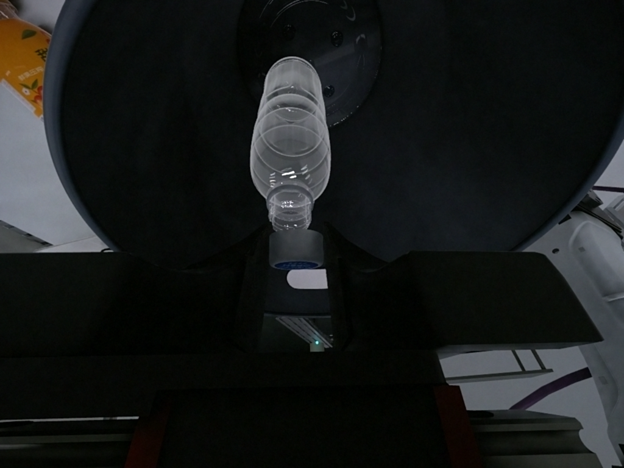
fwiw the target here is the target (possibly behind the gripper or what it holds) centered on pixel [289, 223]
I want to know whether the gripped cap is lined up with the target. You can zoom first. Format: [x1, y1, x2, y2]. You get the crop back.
[250, 170, 350, 270]
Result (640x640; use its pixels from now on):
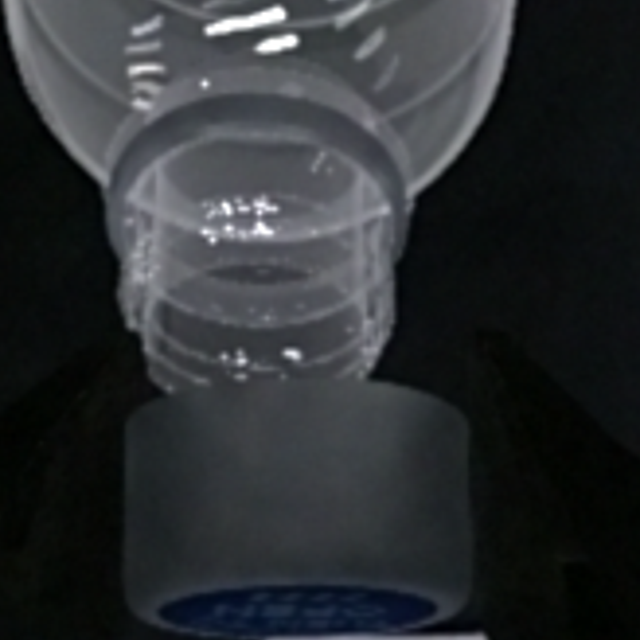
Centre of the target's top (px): [256, 342]
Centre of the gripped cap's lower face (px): [297, 433]
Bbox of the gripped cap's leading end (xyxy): [124, 374, 468, 479]
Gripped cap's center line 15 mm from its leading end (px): [298, 596]
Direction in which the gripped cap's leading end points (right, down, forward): [-0.03, -0.95, 0.31]
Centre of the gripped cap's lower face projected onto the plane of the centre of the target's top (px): [297, 318]
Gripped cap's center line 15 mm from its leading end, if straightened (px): [298, 574]
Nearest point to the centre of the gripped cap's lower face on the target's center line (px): [254, 456]
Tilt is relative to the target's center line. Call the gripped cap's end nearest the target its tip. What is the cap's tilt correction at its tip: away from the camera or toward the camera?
The tip needs 19.6° away from the camera.
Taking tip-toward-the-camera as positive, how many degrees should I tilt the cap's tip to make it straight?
-19.6 degrees
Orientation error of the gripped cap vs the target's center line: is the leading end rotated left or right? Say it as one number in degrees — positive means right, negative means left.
-0.2
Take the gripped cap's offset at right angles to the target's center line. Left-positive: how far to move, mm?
4 mm
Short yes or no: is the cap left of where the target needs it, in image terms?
No
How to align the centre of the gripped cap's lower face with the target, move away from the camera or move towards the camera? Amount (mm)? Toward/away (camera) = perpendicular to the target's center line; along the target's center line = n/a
Away, 4 mm
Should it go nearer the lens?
No
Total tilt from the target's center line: 19.7 degrees
